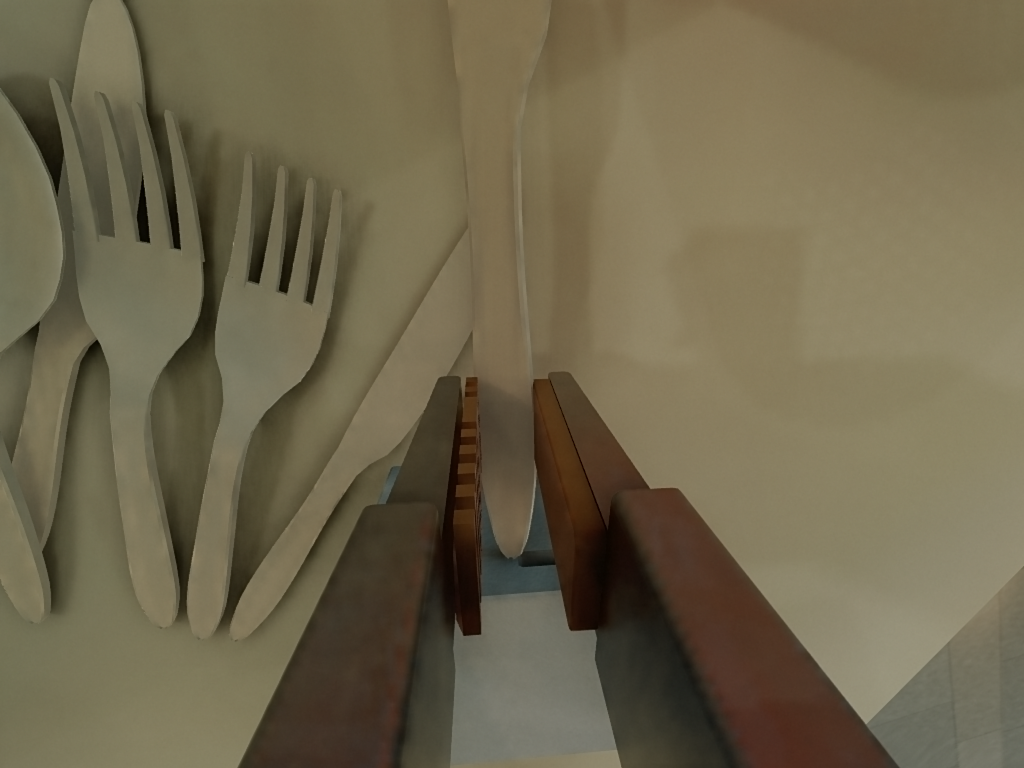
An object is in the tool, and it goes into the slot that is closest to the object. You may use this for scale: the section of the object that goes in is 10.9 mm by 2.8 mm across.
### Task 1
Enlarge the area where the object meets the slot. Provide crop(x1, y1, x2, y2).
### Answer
crop(360, 370, 620, 630)
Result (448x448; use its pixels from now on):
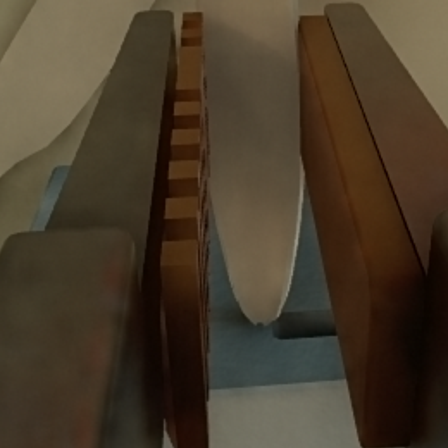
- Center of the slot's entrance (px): (324, 322)
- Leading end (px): (262, 317)
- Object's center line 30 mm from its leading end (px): (250, 90)
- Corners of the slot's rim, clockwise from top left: (270, 313), (371, 306), (379, 332), (273, 340)
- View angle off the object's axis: 48 deg
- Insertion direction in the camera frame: [0.03, 0.94, 0.34]
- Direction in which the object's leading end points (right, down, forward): [0.04, 0.94, 0.34]
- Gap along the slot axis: 0.6 mm
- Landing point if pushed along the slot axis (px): (263, 321)

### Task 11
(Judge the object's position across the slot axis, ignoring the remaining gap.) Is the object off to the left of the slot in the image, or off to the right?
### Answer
It's off to the left.

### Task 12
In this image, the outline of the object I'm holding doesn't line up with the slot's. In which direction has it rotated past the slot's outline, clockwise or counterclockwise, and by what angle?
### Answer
Clockwise, 19°.

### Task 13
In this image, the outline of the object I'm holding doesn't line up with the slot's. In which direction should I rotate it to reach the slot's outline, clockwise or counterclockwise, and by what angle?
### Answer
Counterclockwise, 19°.

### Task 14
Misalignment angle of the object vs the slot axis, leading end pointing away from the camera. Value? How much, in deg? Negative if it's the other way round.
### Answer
0

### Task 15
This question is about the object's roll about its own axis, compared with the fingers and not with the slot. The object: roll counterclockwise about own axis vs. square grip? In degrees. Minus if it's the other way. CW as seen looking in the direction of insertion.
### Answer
-19
